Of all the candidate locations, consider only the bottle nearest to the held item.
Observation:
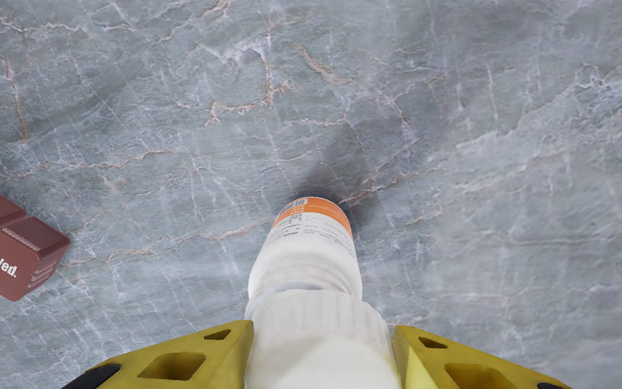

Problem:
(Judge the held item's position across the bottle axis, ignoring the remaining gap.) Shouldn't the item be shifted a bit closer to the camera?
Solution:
Yes
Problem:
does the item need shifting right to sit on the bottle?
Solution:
no
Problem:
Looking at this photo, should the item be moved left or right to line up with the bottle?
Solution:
It should be moved left.
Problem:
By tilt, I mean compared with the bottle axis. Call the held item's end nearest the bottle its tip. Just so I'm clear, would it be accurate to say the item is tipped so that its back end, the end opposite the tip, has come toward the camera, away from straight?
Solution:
No
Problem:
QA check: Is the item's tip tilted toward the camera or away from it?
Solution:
The tip is tilted 4° toward the camera.
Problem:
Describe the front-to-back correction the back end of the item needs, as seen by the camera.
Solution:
Leaning toward the camera
